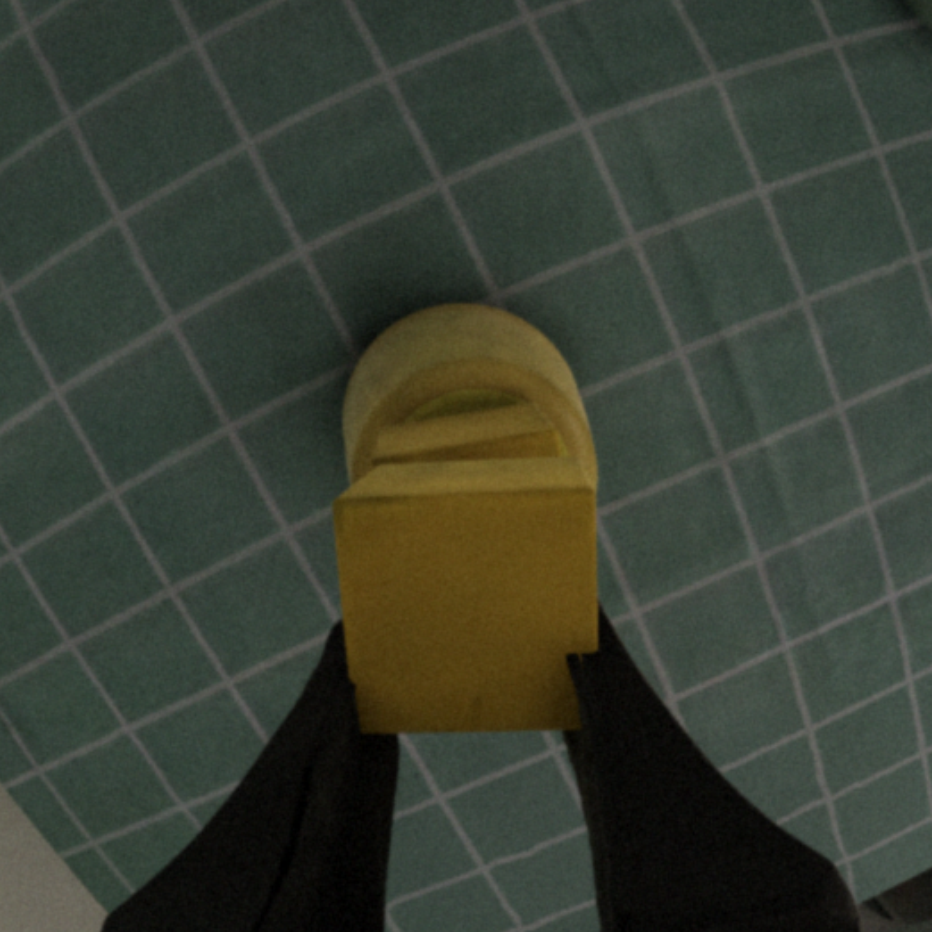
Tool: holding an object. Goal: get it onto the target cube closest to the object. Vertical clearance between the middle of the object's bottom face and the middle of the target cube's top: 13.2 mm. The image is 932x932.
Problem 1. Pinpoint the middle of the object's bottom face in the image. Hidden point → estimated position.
(481, 557)
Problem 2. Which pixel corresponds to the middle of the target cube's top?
(478, 532)
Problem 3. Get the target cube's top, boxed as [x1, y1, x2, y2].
[369, 428, 580, 630]
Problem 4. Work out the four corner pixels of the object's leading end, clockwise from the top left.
(375, 464), (580, 455), (583, 647), (390, 653)
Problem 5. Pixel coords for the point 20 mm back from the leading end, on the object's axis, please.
(474, 589)
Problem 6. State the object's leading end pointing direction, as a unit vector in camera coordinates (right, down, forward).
[0.07, -0.30, 0.95]
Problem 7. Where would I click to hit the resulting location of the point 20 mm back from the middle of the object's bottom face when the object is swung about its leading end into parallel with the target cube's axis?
(489, 600)
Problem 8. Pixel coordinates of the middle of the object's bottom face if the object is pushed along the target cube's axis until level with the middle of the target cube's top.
(477, 534)
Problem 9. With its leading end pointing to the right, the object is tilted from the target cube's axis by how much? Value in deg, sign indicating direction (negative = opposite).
+5.3
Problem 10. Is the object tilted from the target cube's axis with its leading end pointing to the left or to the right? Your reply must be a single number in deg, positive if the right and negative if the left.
+5.3
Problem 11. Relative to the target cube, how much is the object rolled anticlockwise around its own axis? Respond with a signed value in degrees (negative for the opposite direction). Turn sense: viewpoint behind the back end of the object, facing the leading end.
-6.0
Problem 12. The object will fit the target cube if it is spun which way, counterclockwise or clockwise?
counterclockwise
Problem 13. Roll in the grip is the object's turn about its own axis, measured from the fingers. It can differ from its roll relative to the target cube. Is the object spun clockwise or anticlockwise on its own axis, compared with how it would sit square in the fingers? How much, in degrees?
5.1° clockwise
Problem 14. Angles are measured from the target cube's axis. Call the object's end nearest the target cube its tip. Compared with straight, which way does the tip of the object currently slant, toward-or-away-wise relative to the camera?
Away from the camera
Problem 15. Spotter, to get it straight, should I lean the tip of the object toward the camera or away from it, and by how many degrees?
Toward the camera, 6.1°
